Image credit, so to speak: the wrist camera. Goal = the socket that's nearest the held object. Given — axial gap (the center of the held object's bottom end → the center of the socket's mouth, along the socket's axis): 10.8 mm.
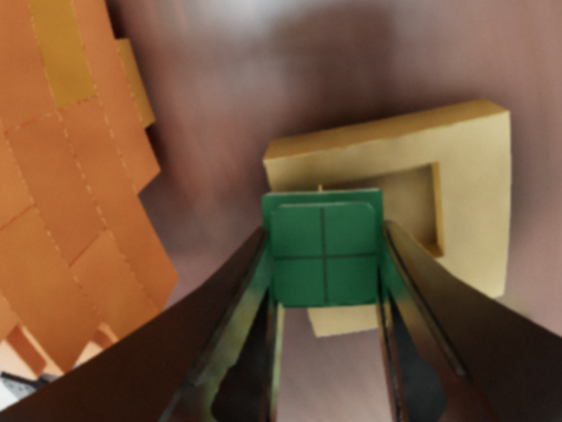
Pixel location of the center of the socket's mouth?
(387, 225)

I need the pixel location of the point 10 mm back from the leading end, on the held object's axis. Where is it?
(324, 253)

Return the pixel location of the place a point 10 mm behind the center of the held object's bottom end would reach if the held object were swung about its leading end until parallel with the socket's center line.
(325, 266)

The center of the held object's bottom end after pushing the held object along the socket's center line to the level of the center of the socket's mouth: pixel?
(324, 225)

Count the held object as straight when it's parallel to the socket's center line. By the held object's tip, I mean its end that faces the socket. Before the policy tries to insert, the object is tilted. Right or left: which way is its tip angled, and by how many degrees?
Left, 3 degrees

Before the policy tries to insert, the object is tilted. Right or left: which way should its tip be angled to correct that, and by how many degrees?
Right, 3 degrees

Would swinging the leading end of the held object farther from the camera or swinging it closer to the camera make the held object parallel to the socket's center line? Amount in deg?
closer, 22°

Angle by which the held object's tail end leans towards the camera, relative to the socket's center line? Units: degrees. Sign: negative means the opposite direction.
22

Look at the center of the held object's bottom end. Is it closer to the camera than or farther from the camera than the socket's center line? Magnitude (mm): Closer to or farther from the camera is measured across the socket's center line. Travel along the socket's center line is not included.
closer, 4.1 mm

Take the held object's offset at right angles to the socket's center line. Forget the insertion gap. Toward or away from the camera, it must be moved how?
Away from the camera

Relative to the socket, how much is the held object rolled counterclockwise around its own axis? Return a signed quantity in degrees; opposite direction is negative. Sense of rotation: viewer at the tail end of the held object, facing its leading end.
-8

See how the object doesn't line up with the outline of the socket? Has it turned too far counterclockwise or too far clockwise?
clockwise

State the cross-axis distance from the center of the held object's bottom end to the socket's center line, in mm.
19.7 mm
